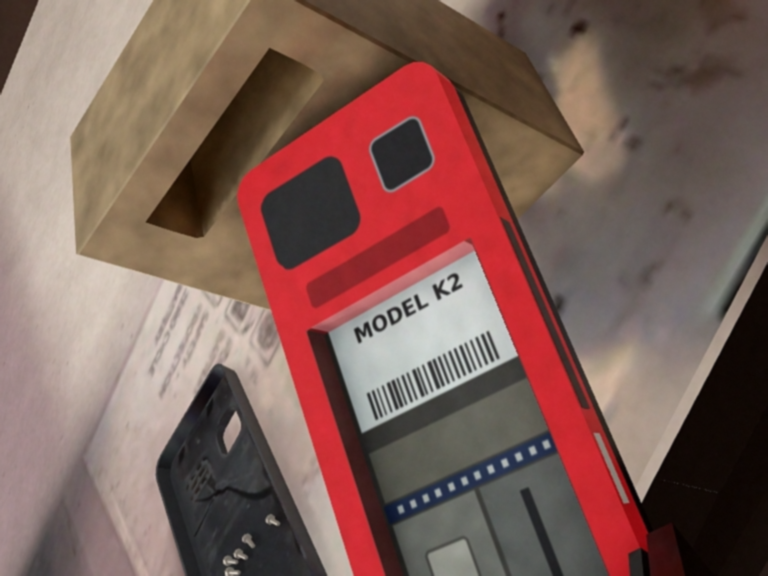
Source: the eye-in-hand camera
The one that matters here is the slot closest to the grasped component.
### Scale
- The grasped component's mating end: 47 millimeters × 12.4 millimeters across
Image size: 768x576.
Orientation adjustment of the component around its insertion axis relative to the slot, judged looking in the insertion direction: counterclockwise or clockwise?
counterclockwise

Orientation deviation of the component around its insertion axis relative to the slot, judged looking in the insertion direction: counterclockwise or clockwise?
clockwise

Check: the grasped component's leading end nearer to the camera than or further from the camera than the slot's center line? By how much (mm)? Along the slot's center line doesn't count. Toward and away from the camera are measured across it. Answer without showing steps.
nearer, 3 mm

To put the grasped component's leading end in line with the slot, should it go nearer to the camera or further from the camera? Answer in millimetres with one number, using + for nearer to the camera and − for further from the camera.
-3

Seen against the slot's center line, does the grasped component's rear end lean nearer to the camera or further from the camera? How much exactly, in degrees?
further, 17.7 degrees

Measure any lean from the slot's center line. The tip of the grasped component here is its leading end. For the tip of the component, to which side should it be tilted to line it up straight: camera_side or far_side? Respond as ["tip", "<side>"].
["tip", "far_side"]

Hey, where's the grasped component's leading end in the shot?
(342, 130)

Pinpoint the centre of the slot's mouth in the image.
(232, 152)

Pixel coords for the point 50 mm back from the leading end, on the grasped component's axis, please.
(429, 365)

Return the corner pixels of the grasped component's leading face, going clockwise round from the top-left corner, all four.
(237, 179), (420, 55), (451, 80), (275, 195)

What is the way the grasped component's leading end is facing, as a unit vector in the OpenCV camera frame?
[-0.32, -0.88, 0.36]

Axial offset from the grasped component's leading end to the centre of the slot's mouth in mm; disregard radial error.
6 mm

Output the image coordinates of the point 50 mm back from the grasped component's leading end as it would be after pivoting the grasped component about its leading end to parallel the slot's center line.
(410, 329)

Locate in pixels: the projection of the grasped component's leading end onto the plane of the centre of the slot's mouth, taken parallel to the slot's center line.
(335, 111)

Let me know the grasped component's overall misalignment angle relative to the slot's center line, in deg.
17.9 degrees
